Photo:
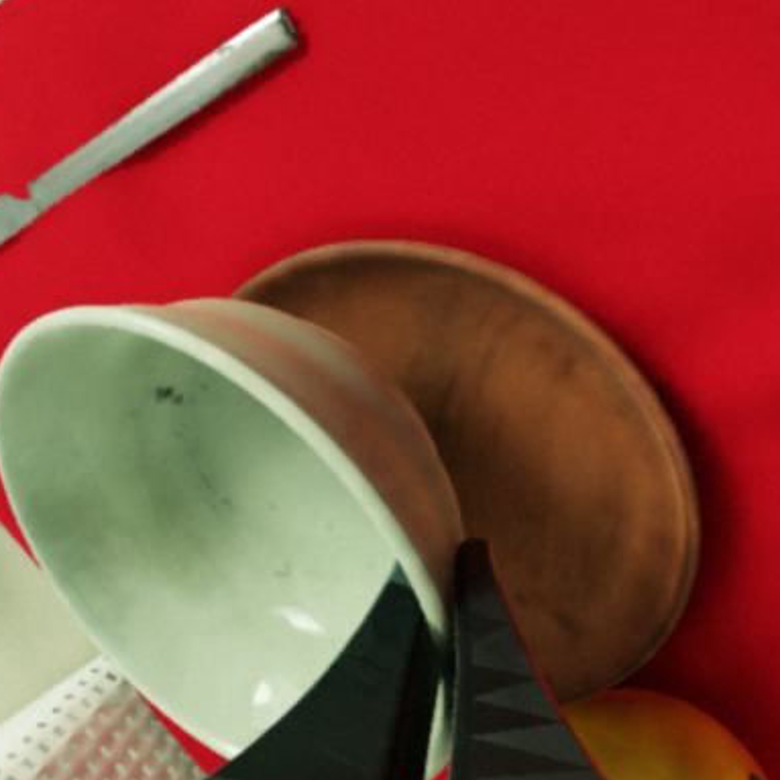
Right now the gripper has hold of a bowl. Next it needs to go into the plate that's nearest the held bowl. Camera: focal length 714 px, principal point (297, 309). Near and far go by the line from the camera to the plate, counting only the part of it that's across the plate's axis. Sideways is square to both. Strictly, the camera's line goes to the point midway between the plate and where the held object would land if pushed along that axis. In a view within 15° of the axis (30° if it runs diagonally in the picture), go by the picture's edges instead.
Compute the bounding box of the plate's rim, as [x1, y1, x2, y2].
[185, 257, 683, 707]
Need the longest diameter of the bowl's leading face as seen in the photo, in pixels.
313 px
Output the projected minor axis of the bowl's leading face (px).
203 px
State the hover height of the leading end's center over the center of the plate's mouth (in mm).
13.4 mm
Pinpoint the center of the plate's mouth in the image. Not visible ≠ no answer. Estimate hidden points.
(397, 500)
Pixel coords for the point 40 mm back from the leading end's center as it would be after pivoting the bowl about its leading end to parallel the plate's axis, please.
(226, 540)
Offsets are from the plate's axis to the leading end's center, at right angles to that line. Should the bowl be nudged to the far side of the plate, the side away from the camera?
Yes
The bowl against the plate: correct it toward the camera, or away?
away
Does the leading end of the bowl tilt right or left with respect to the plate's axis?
Right
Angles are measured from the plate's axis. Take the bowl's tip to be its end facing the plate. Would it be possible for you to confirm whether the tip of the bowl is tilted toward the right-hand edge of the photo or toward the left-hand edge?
It is tilted toward the right-hand edge.
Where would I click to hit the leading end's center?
(302, 451)
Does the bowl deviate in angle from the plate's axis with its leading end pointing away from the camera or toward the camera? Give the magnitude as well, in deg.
Toward, 9°
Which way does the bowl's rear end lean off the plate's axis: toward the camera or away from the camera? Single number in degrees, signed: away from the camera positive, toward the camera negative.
9
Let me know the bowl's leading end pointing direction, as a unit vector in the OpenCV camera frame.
[0.54, -0.41, 0.73]
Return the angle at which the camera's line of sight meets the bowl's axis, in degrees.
50°
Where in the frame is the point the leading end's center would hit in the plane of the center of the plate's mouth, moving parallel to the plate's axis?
(322, 427)
